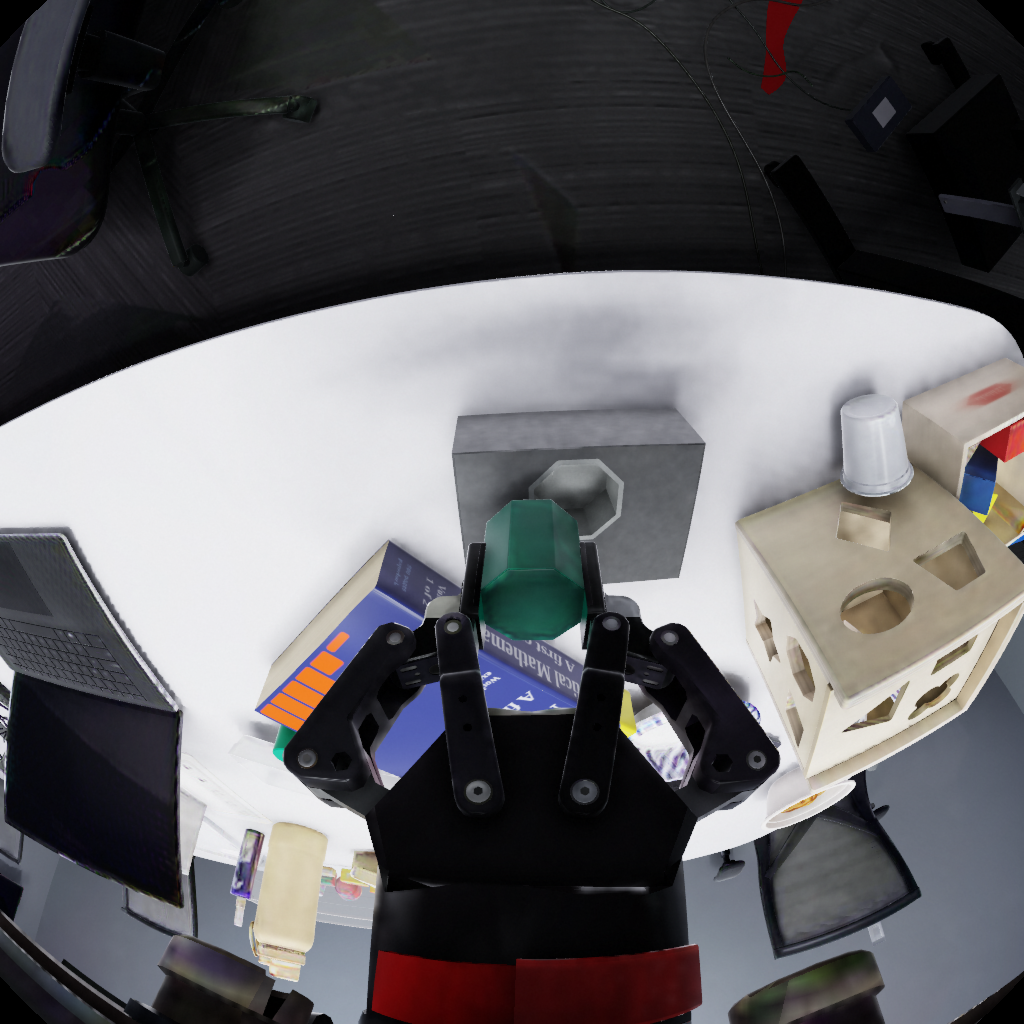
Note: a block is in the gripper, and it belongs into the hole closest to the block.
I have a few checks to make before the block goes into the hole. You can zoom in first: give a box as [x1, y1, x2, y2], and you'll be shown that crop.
[370, 390, 680, 700]
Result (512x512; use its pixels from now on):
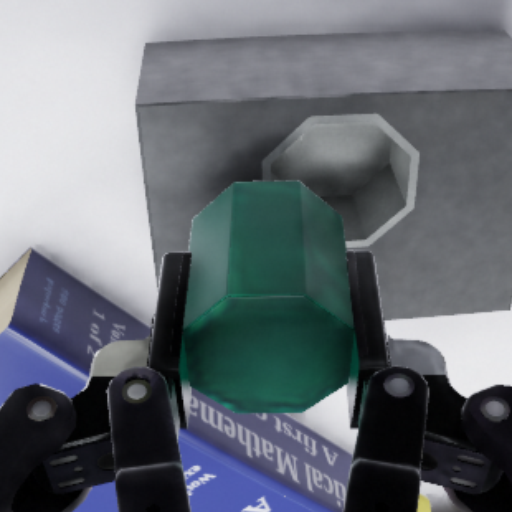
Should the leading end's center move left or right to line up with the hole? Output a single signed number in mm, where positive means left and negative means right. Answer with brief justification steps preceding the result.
Leading end at (267, 241), hole at (341, 185)
Gap along the axis ≈ 23.0 mm
Pushed straight in, it lands at (261, 191)
Its miss has a component of 79.4 px left
Scale that way ≈ 3.63 px/mm
Offset = 79.4 / 3.63 = 21.9 mm
So: -21.9
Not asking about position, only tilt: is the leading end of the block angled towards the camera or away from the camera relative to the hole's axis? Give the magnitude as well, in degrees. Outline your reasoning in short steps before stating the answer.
If it were straight, the block would be seen about 37° from end-on
It's seen about 39° from end-on
Its back end leans 39 - 37 = 2° away from the camera, so its leading end points towards the camera
So: 2° towards
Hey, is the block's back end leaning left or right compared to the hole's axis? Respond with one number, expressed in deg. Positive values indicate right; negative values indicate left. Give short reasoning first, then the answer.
Leading end at (267, 241)
30 mm back along its center line: (269, 326)
If it were straight, that would be at (277, 322)
The difference has a component of 8.8 px left
At about 4.51 px/mm, that's 8.8 / 4.51 = 2.0 mm
Its back end leans asin(2.0 / 30) = 4° that way, so its leading end points right
So: -4
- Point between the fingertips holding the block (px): (268, 275)
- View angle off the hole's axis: 34°
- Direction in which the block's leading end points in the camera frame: [0.02, -0.59, 0.80]
